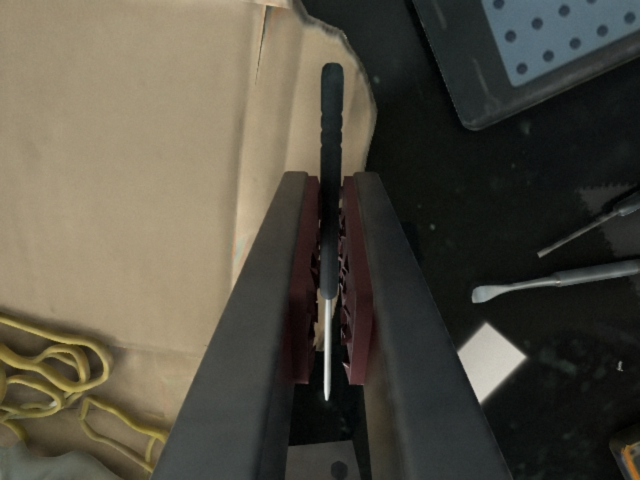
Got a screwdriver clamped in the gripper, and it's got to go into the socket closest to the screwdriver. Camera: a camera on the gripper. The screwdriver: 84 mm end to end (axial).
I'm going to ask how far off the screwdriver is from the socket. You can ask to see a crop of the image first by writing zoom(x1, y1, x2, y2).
zoom(220, 250, 450, 480)
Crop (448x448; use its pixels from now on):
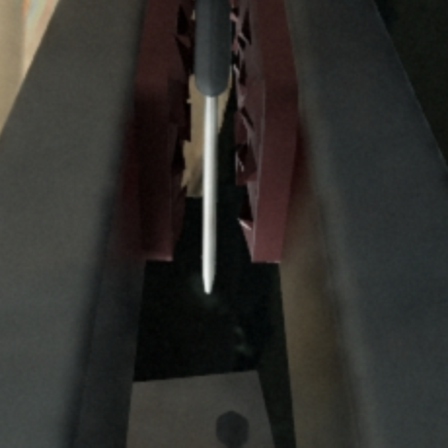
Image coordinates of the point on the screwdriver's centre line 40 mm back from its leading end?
(211, 32)
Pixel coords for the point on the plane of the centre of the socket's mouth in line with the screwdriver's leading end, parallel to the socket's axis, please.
(198, 399)
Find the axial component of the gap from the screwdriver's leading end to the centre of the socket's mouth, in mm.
24.8 mm
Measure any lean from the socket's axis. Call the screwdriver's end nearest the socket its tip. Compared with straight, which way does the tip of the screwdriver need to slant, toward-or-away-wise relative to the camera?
Away from the camera
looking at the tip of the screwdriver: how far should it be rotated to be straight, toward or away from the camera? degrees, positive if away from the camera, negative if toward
+6.3°
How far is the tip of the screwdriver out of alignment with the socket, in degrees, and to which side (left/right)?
3.8 degrees, right
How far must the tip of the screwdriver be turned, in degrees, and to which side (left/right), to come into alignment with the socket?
3.8 degrees, left
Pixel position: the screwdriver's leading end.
(208, 290)
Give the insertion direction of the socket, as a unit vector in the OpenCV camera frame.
[-0.06, 0.91, 0.41]
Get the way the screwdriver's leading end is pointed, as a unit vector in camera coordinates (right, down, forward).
[0.00, 0.95, 0.30]
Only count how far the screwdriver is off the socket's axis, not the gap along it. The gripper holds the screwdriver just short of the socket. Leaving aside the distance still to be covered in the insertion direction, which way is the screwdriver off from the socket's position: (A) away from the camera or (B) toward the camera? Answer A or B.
A
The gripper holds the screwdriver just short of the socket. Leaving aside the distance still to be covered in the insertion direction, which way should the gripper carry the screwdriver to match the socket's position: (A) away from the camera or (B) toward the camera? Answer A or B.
B
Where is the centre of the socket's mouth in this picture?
(232, 429)
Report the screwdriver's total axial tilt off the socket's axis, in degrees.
7.4°
